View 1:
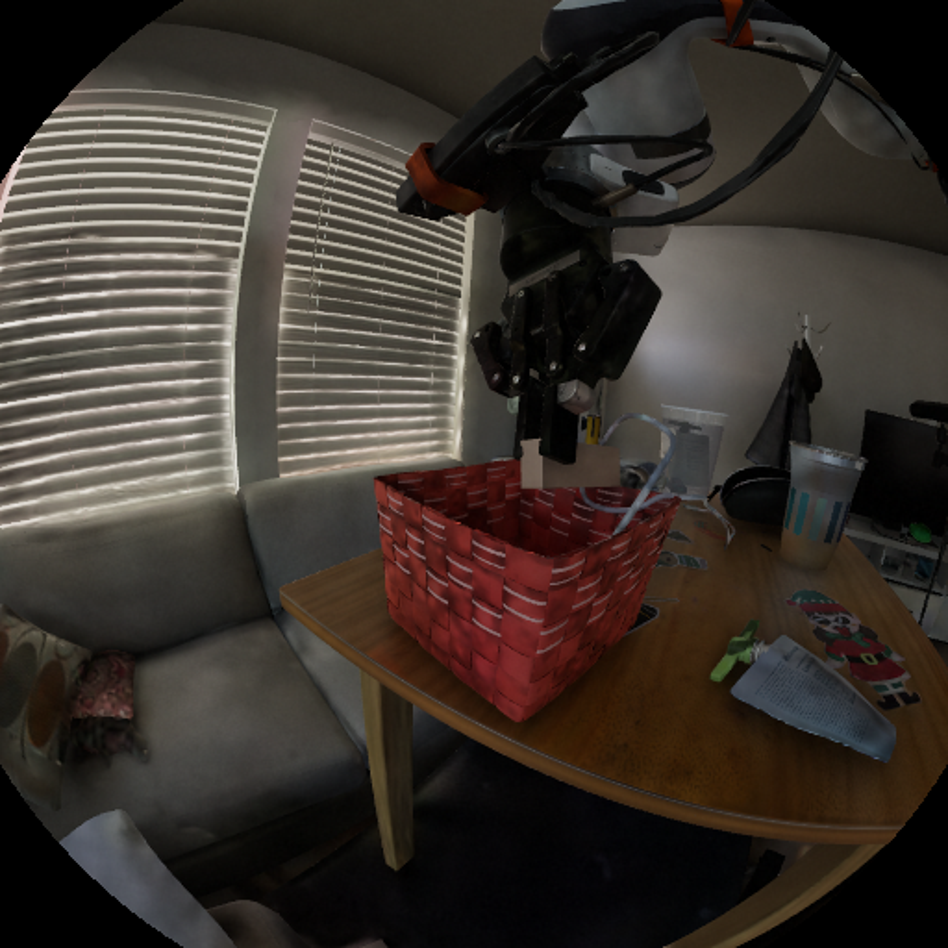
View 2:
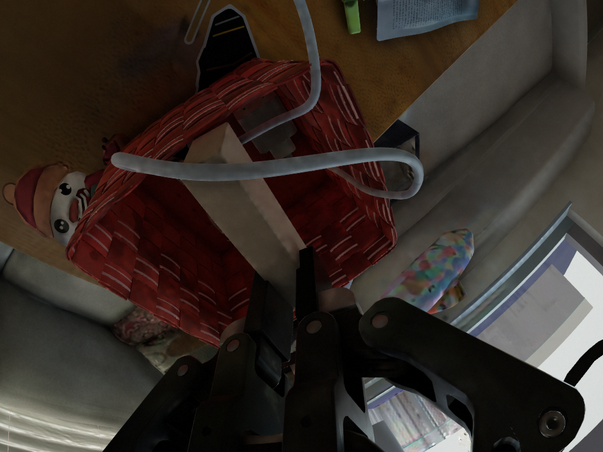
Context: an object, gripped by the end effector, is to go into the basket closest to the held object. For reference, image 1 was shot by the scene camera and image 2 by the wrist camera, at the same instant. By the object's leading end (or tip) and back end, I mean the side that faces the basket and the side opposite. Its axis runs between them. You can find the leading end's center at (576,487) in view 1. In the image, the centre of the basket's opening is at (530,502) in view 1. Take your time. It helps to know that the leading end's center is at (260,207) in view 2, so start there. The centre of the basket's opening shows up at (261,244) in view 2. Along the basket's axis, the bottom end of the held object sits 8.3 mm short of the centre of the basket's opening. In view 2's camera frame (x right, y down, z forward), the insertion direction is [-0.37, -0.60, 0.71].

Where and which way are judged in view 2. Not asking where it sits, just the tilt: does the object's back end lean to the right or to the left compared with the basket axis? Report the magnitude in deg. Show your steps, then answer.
Leading end at (260,207)
20 mm back along its center line: (261,240)
If it were straight, that would be at (276,238)
The difference has a component of 14.1 px to the left
At about 2.84 px/mm, that's 14.1 / 2.84 = 5.0 mm
Its back end leans asin(5.0 / 20) = 14° that way, so its leading end points to the right
So: 14° left
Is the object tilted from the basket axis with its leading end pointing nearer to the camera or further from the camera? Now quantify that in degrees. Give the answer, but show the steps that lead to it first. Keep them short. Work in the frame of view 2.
Leading end at (260,207)
20 mm back along its center line: (261,240)
If it were straight, that would be at (276,238)
The difference has a component of 2.7 px nearer to the camera
At about 2.05 px/mm, that's 2.7 / 2.05 = 1.3 mm
Its back end leans asin(1.3 / 20) = 4° that way, so its leading end points further from the camera
So: 4° further
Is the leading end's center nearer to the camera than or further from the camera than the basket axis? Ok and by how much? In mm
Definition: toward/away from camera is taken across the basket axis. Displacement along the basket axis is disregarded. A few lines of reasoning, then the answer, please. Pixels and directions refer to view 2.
View 2: leading end at (260,207), basket at (261,244)
View 1: leading end at (576,487), basket at (530,502)
Let g be the gap along the axis, d the offset away from view 2's camera, and s the offset to the right in view 2
s ≈ 6.6 mm
In view 2 it looks -13.6 mm out along the axis: 0.7 g + 0.72 d - 0.02 s = -13.6
In view 1 it looks 11.1 mm out along the axis: 0.96 g - 0.18 d - 0.23 s = 11.1
Solving: g = 8.2 mm, d = -26.6 mm
So: 26.6 mm nearer
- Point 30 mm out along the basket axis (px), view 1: (535,448)
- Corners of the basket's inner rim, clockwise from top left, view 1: (373,489), (523,468), (679,512), (546,582)
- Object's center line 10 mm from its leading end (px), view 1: (576,469)
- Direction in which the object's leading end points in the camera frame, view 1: [0.00, 1.00, -0.02]
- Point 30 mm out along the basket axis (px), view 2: (281,290)
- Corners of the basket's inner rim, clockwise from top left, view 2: (70,244), (321,54), (394,240), (233,344)
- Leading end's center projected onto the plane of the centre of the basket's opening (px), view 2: (255,196)
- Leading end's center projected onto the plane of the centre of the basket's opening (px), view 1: (574,501)
